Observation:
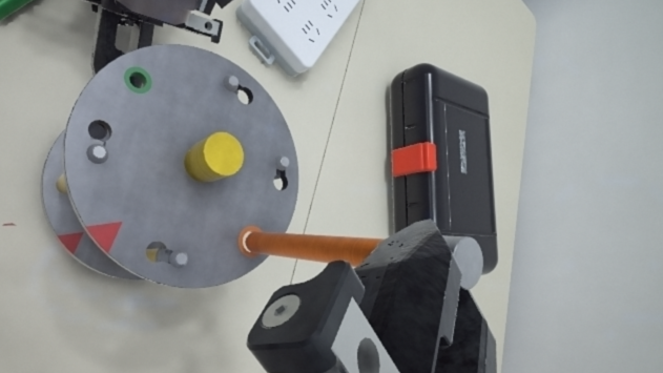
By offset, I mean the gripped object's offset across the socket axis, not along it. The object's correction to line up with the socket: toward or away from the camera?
Away

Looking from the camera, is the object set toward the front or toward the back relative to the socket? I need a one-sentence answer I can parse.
It is set toward the front.

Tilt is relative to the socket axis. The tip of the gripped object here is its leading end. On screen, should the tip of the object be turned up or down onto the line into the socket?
down

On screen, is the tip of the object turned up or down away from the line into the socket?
up
